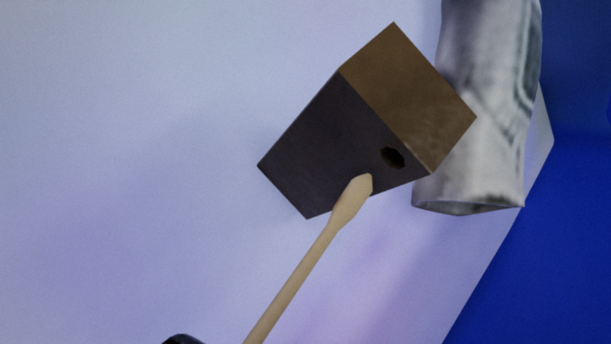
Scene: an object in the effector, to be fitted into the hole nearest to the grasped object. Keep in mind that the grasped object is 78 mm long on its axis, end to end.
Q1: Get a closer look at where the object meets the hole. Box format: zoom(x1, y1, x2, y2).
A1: zoom(250, 110, 460, 320)
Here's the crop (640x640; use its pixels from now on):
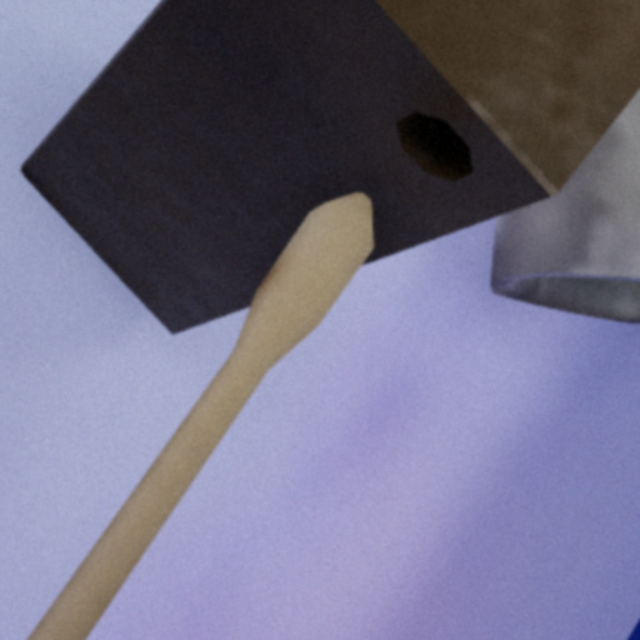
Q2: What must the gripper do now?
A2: Swing the object's rear end 6 deg left and 10 deg away from the camera, pivoting on its leading end. Shift the object 1 mm right and 6 mm toward the camera. Then slide it straight in.
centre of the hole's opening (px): [434, 147]
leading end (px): [361, 201]
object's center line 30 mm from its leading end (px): [119, 549]
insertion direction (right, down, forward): [0.65, -0.63, 0.42]
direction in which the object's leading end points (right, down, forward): [0.53, -0.62, 0.58]
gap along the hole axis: 3 mm
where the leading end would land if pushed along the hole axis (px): [388, 171]
